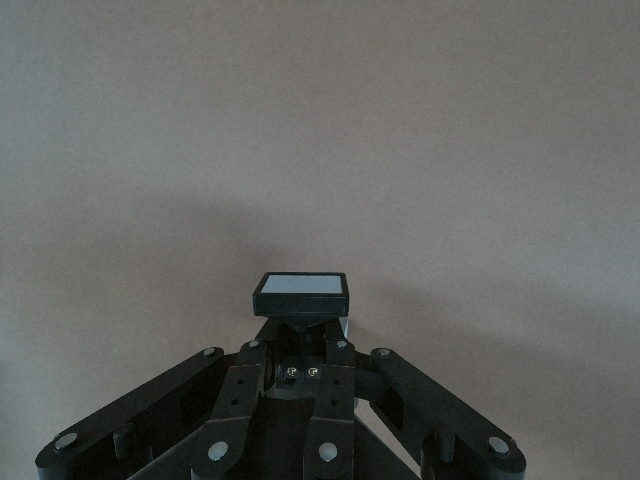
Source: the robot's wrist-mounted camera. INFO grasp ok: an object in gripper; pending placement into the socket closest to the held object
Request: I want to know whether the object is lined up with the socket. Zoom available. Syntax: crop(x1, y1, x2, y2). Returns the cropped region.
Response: crop(170, 220, 380, 430)
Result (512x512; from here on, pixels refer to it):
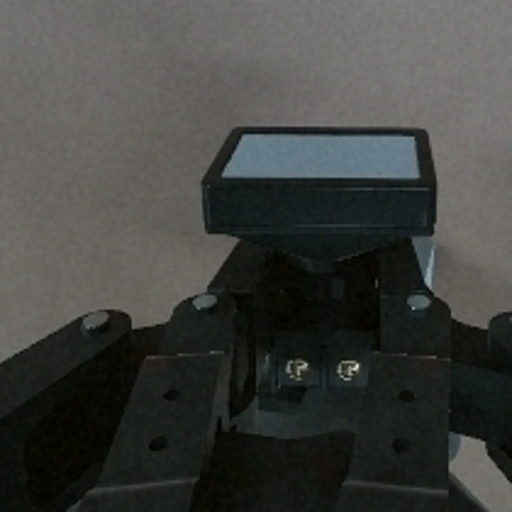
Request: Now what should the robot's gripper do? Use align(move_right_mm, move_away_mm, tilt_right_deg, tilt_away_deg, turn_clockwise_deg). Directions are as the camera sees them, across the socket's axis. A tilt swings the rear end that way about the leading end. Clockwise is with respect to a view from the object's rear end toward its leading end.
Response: align(-18.4, 2.0, 6, 12, 11)
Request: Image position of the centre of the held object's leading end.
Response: (328, 359)
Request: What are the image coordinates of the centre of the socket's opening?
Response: (257, 374)
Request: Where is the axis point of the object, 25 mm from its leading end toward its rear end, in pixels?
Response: (326, 277)
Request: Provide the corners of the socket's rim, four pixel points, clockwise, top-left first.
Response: (227, 338), (323, 357), (293, 417), (180, 392)
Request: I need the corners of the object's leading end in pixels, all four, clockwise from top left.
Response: (284, 328), (379, 329), (379, 396), (270, 394)
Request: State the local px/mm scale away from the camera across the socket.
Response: 2.2
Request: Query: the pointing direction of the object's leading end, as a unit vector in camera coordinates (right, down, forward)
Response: [0.00, 0.96, 0.26]
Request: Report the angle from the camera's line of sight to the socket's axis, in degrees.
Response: 59
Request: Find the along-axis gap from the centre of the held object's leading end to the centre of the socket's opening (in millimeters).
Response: 6
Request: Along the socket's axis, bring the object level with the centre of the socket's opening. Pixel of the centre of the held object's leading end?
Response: (326, 381)
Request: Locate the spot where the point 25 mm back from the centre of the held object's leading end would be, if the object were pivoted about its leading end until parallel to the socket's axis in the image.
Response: (336, 266)
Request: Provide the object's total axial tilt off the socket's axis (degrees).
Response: 13
